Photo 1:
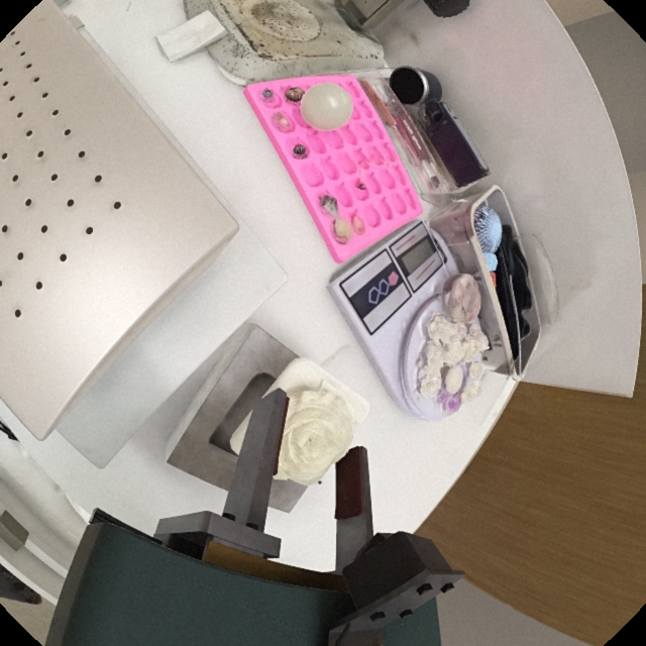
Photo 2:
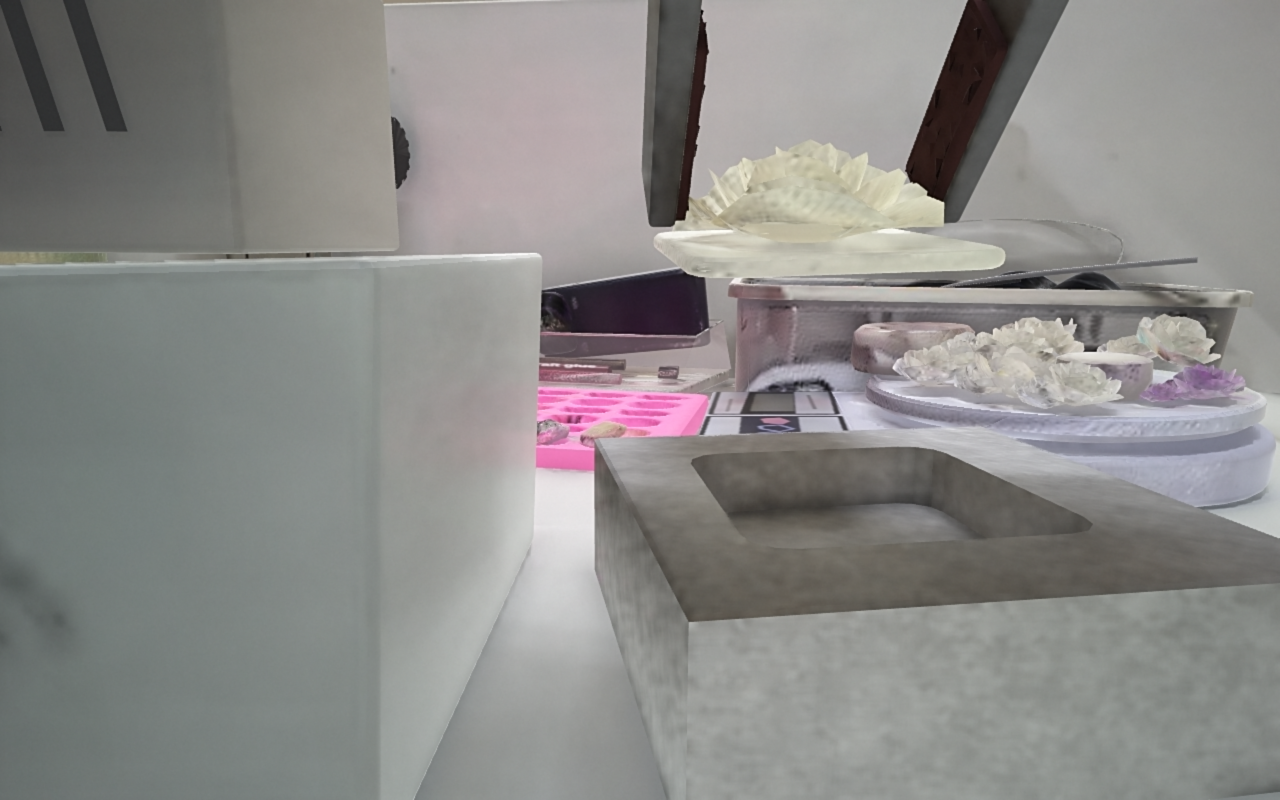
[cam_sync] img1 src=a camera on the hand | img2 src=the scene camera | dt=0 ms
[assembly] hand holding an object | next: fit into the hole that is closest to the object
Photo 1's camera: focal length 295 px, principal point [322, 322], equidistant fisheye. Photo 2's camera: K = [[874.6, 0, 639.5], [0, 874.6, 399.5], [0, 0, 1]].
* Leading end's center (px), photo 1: [303, 424]
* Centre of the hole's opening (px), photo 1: [268, 428]
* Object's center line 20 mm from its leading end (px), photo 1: [318, 440]
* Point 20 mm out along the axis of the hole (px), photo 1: [278, 439]
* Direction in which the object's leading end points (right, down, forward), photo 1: [-0.43, -0.09, 0.90]
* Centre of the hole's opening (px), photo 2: [860, 487]
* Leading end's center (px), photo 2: [803, 256]
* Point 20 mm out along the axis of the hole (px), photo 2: [865, 391]
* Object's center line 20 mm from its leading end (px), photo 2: [807, 160]
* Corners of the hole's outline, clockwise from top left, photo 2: [672, 454], [929, 445], [1116, 531], [754, 551]
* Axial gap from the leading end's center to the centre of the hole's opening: 46.6 mm
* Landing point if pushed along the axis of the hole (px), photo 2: [795, 466]
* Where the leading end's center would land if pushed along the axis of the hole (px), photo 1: [273, 402]
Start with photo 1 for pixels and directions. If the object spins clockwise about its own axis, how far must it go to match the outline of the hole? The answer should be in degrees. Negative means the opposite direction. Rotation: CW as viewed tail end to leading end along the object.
-1
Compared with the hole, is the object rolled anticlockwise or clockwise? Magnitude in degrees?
Clockwise, 1°
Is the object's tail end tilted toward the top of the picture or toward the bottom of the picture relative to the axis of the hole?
Down
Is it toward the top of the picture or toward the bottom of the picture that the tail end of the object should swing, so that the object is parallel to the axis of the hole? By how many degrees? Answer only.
Up, 3°
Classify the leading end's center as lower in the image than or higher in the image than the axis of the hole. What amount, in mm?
Higher, 19.0 mm
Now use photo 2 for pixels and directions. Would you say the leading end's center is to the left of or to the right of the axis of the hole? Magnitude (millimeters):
Left, 13.8 mm
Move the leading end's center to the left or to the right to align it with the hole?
Right
